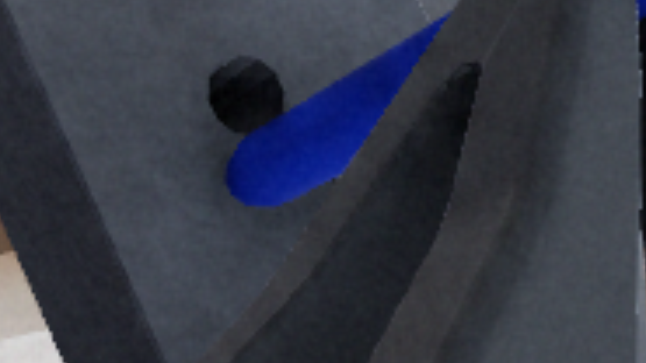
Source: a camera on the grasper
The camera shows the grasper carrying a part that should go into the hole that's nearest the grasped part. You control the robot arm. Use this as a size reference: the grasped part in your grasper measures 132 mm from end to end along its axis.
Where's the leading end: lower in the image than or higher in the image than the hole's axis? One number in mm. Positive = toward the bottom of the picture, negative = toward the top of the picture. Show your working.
Leading end at [250, 178], hole at [246, 95]
Gap along the axis ≈ 1.0 mm
Pushed straight in, it lands at [246, 180]
Its miss has a component of 85.2 px toward the bottom of the picture
Scale that way ≈ 9.23 px/mm
Offset = 85.2 / 9.23 = 9.2 mm
=> 9.2
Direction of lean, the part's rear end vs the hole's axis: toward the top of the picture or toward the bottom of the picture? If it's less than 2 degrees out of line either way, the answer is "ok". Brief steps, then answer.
Leading end at [250, 178]
20 mm back along its center line: [345, 124]
If it were straight, that would be at [332, 128]
The difference has a component of 5.1 px toward the top of the picture
At about 10.22 px/mm, that's 5.1 / 10.22 = 0.5 mm
Its rear end leans asin(0.5 / 20) = 1° that way, so its leading end points toward the bottom of the picture
=> ok
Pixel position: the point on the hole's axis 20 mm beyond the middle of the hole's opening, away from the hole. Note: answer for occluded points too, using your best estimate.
[326, 38]
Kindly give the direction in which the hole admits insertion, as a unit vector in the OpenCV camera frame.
[-0.36, 0.32, 0.88]
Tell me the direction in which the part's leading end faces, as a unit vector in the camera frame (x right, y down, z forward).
[-0.42, 0.33, 0.84]
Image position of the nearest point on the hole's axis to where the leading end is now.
[250, 92]
